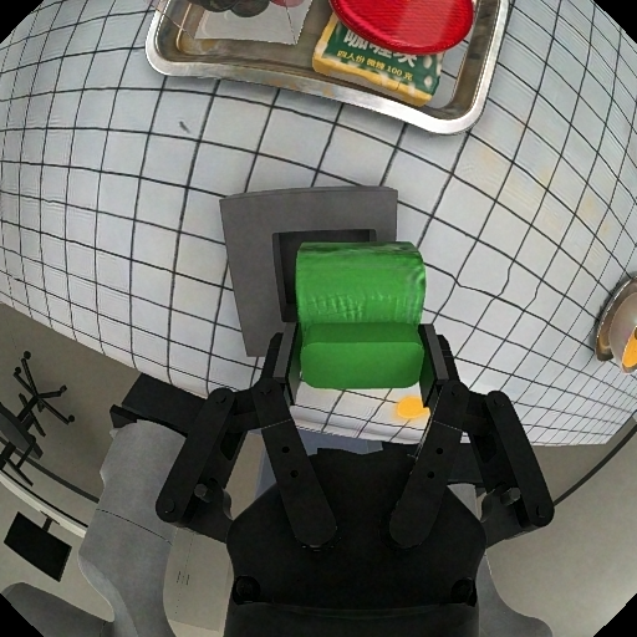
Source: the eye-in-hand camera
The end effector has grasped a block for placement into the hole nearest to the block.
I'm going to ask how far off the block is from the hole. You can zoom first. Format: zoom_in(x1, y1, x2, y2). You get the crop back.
zoom_in(230, 190, 510, 470)
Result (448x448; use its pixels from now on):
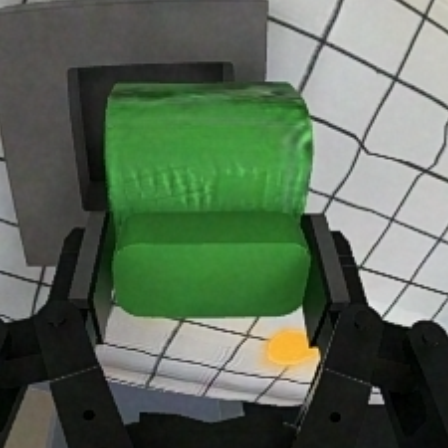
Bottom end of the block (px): (202, 161)
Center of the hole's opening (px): (152, 141)
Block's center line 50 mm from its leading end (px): (207, 231)
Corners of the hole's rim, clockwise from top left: (65, 68), (234, 61), (229, 206), (81, 211)
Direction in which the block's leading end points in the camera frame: [0.08, -0.49, 0.87]
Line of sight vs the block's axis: 23.8°
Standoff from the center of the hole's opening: 23.3 mm
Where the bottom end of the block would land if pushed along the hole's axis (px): (196, 138)
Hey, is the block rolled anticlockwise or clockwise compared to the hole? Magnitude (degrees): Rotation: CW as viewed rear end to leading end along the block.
Anticlockwise, 0.3°
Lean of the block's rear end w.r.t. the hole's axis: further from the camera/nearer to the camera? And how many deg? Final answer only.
Nearer, 1.6°
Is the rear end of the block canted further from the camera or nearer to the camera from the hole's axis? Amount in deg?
Nearer, 1.6°
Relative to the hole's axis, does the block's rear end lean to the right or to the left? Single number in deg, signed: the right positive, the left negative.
-4.0
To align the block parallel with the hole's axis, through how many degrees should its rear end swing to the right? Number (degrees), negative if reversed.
4.0
